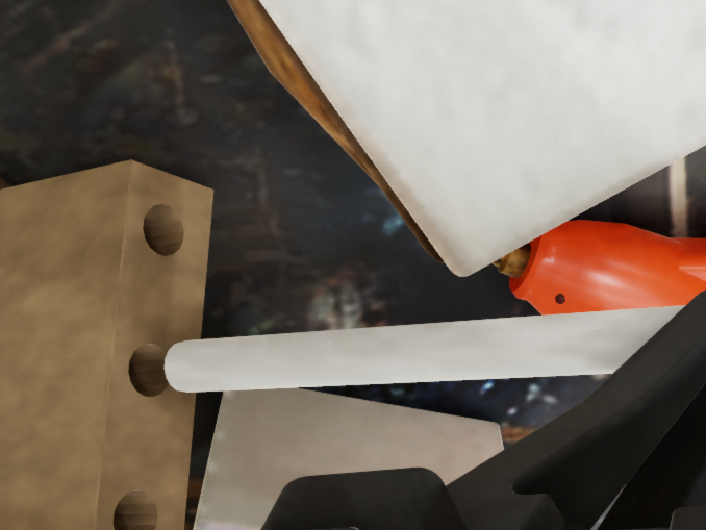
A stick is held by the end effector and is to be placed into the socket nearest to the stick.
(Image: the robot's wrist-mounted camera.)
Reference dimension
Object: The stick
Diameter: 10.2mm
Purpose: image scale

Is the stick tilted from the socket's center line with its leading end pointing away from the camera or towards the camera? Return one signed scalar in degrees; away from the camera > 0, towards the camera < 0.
-4

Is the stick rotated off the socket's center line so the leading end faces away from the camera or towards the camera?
Towards

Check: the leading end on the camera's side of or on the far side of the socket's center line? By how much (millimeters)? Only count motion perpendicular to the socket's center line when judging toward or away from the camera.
0.2 mm to the camera's side

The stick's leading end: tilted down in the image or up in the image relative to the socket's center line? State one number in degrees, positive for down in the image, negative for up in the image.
-1
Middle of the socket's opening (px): [150, 370]
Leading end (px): [182, 366]
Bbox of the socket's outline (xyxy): [128, 343, 171, 397]
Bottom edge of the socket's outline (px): [152, 397]
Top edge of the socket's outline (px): [148, 343]
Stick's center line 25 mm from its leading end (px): [280, 361]
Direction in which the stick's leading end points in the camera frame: [-0.89, 0.08, 0.45]

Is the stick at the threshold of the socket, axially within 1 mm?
No
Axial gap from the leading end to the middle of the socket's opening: 9.5 mm
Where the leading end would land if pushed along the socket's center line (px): [149, 369]
